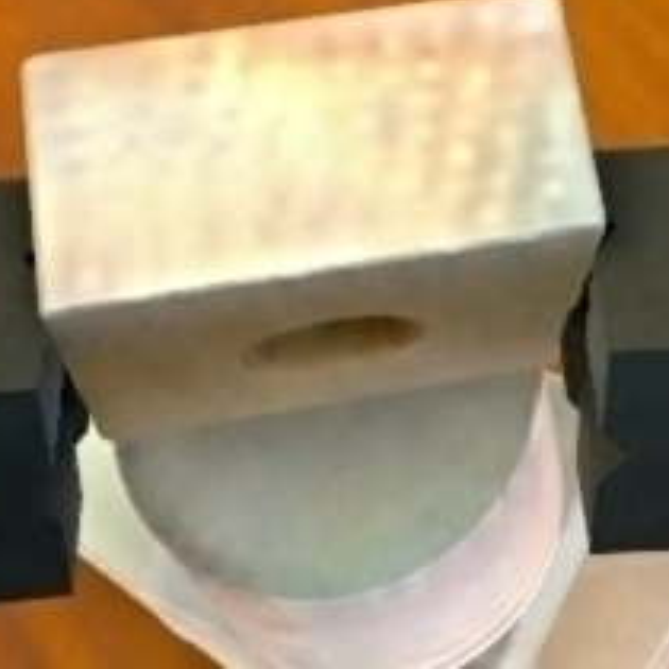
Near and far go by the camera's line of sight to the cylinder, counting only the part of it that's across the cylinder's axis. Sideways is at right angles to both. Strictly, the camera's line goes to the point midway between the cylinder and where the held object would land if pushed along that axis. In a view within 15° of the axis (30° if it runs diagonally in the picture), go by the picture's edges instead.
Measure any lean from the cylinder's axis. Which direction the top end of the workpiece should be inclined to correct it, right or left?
It should be inclined to the left.
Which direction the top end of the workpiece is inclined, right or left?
It is inclined to the right.
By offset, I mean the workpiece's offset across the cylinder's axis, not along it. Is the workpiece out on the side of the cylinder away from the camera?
Yes
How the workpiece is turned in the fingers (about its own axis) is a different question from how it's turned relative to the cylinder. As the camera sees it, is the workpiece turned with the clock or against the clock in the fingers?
against
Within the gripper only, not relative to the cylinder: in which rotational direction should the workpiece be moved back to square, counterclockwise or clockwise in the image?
Clockwise
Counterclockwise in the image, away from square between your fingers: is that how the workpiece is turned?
Yes
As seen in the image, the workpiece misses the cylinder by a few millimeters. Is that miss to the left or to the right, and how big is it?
To the right, 2 mm
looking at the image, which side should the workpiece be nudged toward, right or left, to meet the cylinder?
left
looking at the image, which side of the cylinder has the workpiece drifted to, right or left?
right
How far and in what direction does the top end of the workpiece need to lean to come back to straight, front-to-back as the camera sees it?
7° away from the camera
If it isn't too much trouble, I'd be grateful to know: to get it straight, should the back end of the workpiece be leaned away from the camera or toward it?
Away
